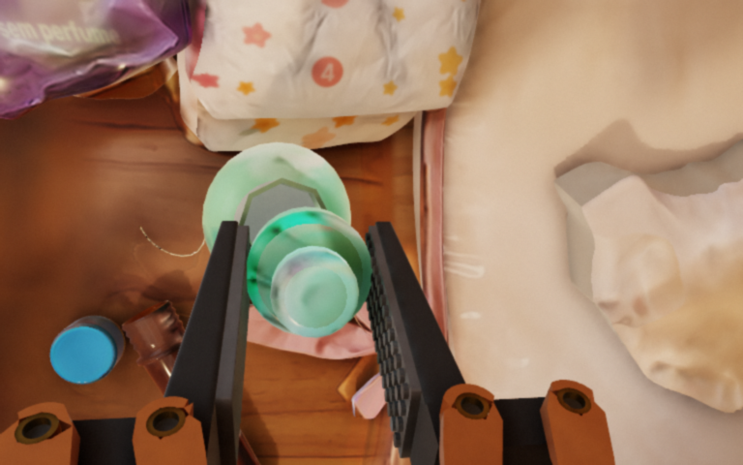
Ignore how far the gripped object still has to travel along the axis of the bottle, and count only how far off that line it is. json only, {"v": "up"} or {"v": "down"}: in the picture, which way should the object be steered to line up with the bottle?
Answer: {"v": "up"}
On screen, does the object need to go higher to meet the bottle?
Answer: Yes
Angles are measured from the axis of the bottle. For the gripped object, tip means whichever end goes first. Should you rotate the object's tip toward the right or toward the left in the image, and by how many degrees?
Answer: Toward the left, 3°
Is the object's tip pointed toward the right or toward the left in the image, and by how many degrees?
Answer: Toward the right, 3°
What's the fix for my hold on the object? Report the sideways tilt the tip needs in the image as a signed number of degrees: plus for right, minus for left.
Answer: -3°
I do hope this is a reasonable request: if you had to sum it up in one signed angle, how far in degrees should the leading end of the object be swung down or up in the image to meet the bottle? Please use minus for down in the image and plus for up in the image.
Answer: -3°
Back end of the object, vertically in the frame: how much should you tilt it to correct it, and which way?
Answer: 3°, up
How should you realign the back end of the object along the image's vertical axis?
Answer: Tilt it up
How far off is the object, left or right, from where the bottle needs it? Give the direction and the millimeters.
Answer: 6 mm right
